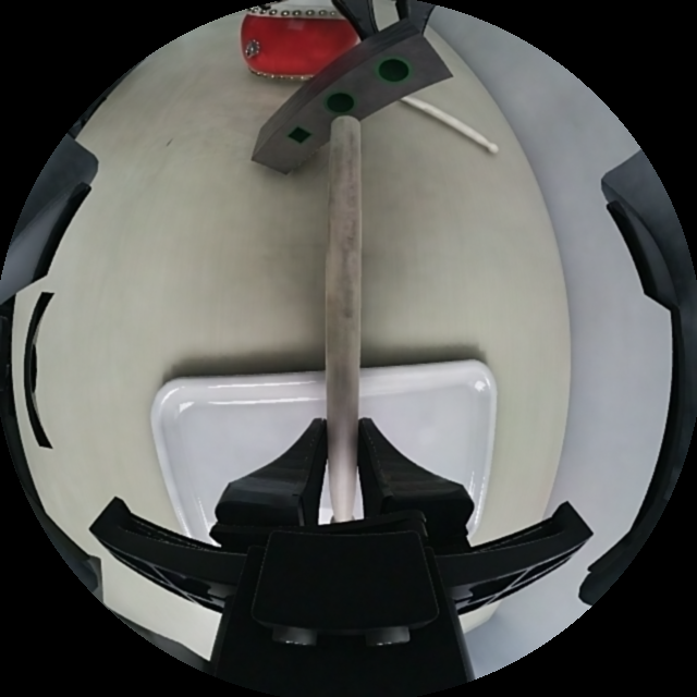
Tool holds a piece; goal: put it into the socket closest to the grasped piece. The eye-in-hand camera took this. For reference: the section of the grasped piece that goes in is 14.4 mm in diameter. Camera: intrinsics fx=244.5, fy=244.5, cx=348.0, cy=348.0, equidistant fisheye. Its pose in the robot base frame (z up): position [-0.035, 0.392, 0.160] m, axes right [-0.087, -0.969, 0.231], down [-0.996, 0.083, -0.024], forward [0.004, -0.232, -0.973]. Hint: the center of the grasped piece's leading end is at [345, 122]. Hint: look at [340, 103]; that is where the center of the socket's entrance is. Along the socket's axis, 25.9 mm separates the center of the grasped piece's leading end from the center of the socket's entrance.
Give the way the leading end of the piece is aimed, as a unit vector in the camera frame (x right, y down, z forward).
[0.01, -0.99, -0.15]
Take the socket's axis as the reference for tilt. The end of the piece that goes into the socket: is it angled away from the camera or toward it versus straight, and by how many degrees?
Toward the camera, 10.0°
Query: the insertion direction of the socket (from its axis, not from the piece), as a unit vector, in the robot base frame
[1.00, -0.09, 0.00]
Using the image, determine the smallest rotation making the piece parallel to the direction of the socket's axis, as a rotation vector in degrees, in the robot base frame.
[1, 10, -2]
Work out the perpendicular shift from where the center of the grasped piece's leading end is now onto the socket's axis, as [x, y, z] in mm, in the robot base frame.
[0.2, 2.4, -3.1]
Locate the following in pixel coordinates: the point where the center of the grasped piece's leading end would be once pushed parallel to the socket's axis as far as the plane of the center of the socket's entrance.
[345, 99]
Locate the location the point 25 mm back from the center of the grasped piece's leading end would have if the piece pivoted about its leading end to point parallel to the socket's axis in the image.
[345, 151]
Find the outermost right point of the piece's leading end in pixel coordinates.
[359, 122]
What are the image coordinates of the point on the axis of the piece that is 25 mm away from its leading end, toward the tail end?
[345, 157]
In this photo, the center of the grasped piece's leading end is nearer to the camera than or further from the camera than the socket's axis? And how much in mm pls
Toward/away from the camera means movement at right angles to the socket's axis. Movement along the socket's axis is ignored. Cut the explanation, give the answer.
nearer, 3 mm
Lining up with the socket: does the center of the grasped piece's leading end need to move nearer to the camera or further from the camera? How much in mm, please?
further, 3 mm
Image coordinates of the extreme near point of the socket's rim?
[340, 93]
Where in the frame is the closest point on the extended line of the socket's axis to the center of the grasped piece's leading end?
[339, 126]
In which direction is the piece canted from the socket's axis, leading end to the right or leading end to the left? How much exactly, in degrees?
right, 0.4°
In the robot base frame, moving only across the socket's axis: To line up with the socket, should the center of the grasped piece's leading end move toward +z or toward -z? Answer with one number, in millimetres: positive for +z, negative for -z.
-3
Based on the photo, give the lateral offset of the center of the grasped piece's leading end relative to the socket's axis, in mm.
4 mm
